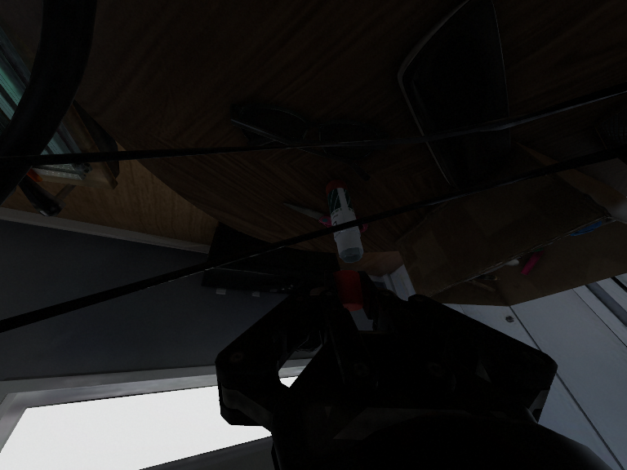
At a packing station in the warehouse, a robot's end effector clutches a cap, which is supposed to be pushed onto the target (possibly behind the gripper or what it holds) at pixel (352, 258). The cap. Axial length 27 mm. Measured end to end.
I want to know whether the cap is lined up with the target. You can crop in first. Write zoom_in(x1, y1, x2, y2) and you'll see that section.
zoom_in(280, 230, 380, 330)
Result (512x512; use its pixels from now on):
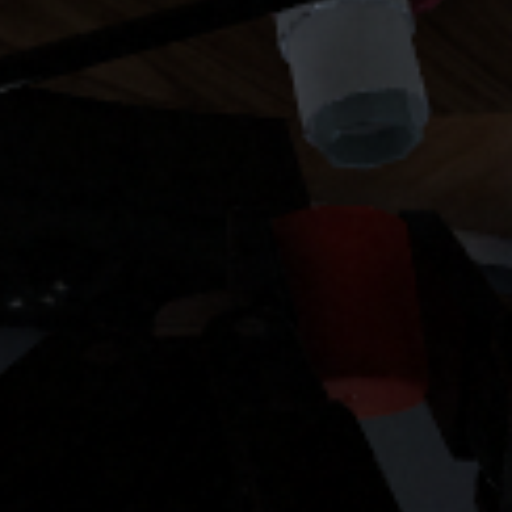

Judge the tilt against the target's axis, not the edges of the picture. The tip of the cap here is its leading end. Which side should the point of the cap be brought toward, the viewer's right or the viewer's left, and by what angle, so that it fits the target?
The viewer's left, 4.1°

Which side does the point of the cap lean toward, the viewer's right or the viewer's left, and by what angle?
The viewer's right, 4.1°

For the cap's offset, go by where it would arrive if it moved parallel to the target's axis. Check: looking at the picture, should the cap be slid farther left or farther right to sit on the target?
Farther right
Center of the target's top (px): (371, 144)
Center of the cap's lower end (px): (331, 238)
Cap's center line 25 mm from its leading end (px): (347, 390)
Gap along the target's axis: 18.2 mm
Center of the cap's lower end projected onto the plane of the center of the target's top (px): (314, 145)
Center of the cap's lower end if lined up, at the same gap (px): (391, 236)
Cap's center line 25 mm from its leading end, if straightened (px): (359, 389)
